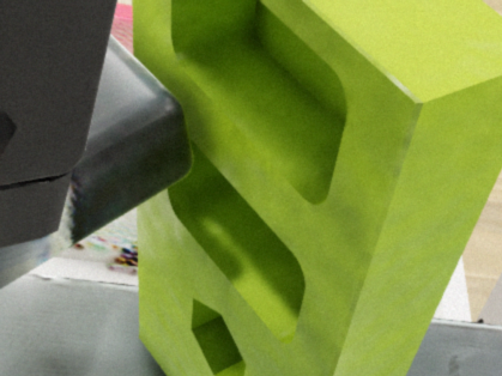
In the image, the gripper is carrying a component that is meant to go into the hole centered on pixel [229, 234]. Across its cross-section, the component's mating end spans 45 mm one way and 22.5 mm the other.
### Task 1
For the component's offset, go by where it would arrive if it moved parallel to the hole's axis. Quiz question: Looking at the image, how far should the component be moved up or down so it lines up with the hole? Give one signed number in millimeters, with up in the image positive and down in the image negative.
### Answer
-36.8 mm
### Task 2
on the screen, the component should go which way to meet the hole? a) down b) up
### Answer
a
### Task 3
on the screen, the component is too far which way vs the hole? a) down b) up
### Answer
b
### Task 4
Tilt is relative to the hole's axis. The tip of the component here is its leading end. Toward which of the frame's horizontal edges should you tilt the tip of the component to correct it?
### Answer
Toward the bottom edge
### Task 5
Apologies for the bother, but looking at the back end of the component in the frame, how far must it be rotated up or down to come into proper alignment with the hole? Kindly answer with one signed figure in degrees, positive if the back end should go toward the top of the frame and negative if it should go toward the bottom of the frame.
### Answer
+12°
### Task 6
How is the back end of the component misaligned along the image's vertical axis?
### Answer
Tilted down
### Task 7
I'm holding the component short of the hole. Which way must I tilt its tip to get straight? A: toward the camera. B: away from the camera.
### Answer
B
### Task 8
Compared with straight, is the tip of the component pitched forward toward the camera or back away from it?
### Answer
The tip is pitched forward toward the camera.
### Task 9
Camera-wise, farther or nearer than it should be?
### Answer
Farther
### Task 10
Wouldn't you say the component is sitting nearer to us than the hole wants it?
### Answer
No
